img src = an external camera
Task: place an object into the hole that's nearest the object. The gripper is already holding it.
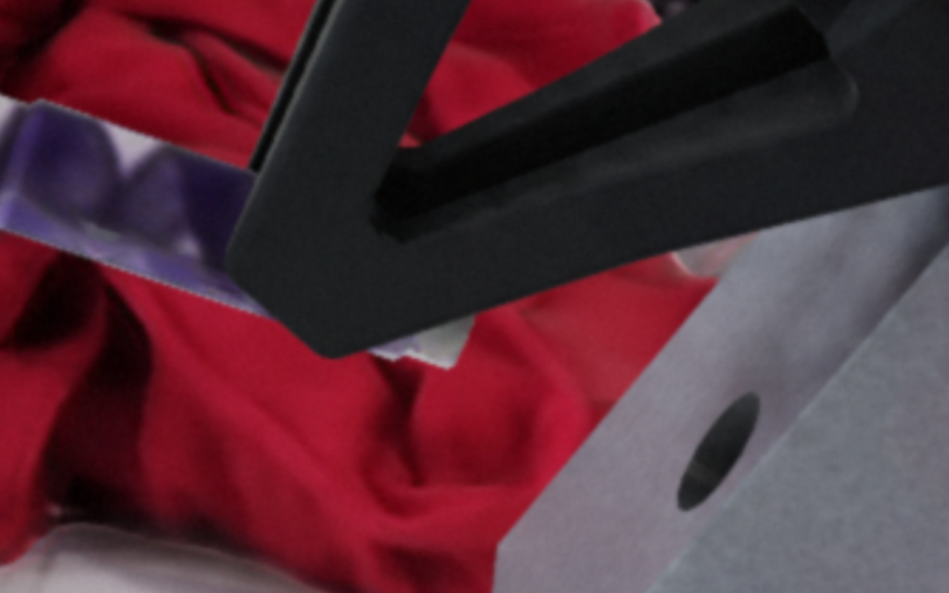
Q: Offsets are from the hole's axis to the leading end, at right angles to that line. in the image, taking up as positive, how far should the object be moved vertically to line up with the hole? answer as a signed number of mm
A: +2.1 mm
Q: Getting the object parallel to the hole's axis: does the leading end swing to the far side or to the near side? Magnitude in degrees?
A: 4.2° to the far side
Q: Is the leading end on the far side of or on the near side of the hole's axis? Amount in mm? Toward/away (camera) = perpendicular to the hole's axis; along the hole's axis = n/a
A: 0.3 mm to the far side
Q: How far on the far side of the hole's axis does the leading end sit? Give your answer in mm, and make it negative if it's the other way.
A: 0.3
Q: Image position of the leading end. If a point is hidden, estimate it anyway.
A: (467, 315)
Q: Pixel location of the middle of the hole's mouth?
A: (718, 451)
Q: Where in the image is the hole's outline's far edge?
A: (701, 440)
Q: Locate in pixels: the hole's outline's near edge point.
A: (736, 462)
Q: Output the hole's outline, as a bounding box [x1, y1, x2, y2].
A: [677, 392, 760, 511]
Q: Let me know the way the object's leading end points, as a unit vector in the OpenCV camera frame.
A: [0.91, 0.31, 0.26]
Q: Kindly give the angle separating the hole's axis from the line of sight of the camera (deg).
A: 72.8
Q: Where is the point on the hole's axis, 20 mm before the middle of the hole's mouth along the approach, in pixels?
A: (556, 347)
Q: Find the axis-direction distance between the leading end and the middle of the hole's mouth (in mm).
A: 29.3
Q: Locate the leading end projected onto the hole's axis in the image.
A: (479, 297)
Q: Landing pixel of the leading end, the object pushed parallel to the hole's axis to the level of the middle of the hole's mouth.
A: (706, 469)
